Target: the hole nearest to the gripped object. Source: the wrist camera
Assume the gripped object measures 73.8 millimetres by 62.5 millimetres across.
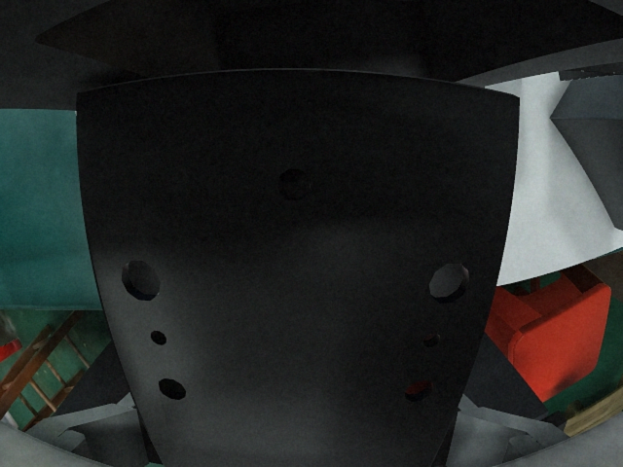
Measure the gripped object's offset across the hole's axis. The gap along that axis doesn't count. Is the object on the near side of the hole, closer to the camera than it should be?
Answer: No

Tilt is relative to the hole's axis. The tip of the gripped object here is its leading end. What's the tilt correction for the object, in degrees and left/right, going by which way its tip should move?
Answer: 7° left

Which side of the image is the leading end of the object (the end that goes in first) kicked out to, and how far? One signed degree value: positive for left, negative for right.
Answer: -7°

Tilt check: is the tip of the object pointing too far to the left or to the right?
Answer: right

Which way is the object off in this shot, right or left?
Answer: It's off to the left.

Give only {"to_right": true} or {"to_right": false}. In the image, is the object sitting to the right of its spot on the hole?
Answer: {"to_right": false}

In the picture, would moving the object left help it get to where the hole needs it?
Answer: No
